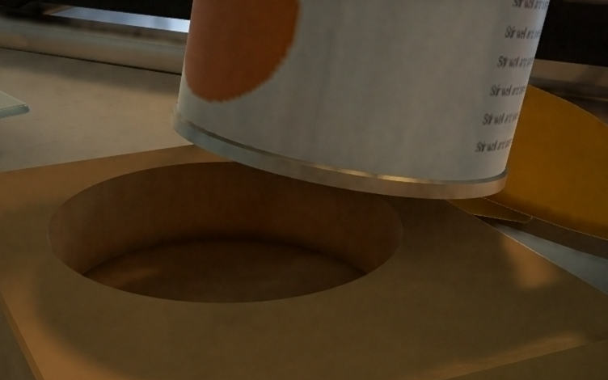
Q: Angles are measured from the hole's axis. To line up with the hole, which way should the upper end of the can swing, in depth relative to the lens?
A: Toward the lens
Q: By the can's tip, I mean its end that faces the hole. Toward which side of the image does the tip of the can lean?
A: Left
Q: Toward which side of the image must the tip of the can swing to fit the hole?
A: Right
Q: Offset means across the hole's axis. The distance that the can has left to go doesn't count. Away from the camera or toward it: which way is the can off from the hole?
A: away
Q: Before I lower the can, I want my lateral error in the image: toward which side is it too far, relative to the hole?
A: The right.
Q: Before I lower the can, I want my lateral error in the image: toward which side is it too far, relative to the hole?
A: The right.
